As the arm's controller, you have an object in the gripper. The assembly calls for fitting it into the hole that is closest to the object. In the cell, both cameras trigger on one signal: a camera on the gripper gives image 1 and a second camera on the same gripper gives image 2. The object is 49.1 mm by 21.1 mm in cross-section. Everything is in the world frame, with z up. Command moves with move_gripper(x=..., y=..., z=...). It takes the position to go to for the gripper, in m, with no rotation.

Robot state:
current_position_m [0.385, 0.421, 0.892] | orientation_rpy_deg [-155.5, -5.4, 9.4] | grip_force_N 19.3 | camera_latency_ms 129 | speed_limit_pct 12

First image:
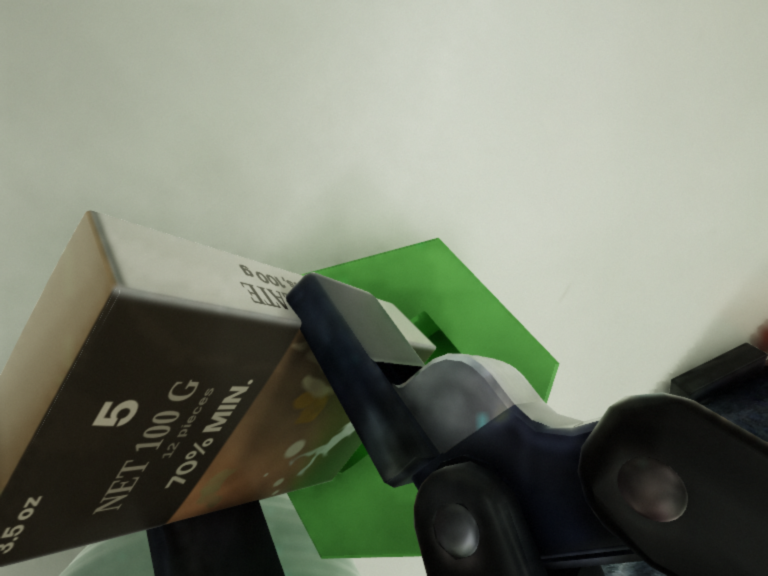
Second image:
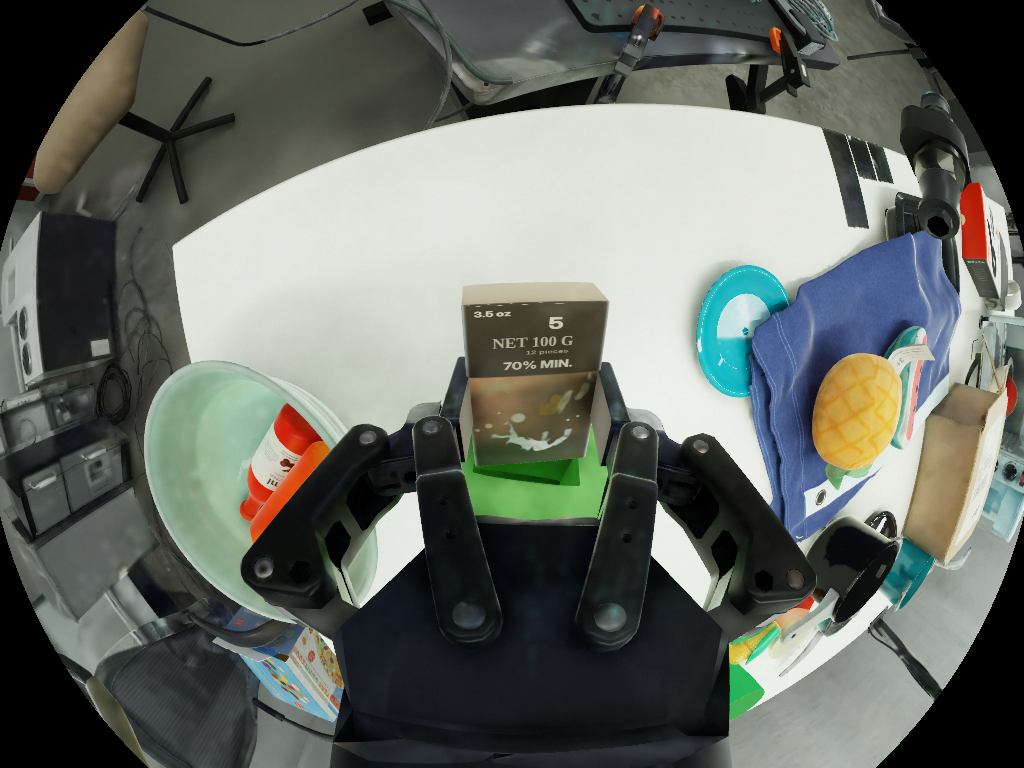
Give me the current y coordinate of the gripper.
0.421 m
